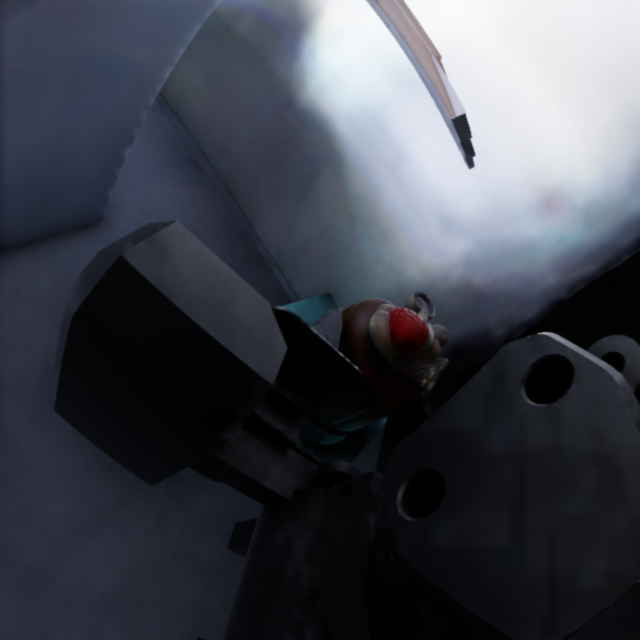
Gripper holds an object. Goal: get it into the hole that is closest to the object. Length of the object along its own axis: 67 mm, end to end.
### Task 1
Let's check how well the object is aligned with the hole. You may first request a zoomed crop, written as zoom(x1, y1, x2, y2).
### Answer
zoom(170, 170, 500, 500)
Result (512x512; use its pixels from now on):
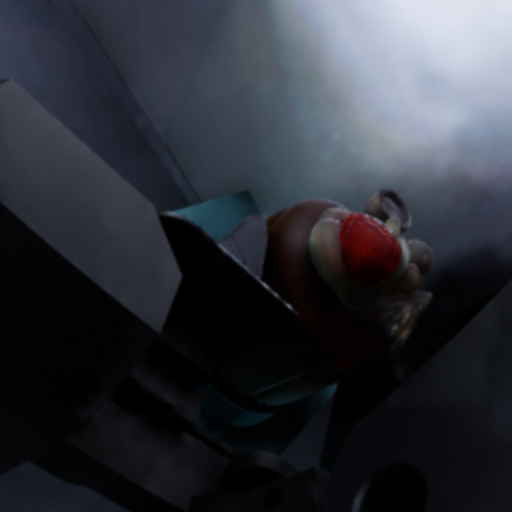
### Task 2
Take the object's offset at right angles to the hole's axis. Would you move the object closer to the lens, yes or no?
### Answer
Yes
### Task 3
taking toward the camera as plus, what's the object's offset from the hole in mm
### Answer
-7 mm
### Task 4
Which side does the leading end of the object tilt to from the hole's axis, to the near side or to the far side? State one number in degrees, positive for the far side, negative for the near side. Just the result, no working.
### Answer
5
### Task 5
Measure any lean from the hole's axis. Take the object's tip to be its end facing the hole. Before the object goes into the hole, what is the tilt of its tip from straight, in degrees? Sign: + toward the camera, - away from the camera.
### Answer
-5°
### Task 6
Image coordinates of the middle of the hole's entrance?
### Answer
(230, 332)
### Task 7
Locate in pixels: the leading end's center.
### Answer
(252, 324)
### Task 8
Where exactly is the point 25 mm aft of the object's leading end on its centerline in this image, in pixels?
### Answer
(304, 300)
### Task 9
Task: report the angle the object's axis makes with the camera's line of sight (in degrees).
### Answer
46
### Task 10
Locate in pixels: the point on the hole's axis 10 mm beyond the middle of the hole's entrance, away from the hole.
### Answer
(251, 322)
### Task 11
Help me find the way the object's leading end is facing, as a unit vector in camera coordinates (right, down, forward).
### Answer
[-0.63, 0.43, 0.65]
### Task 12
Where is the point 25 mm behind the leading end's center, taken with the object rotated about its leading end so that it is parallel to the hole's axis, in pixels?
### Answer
(307, 298)
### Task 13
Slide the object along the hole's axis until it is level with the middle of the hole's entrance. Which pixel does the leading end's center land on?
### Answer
(243, 328)
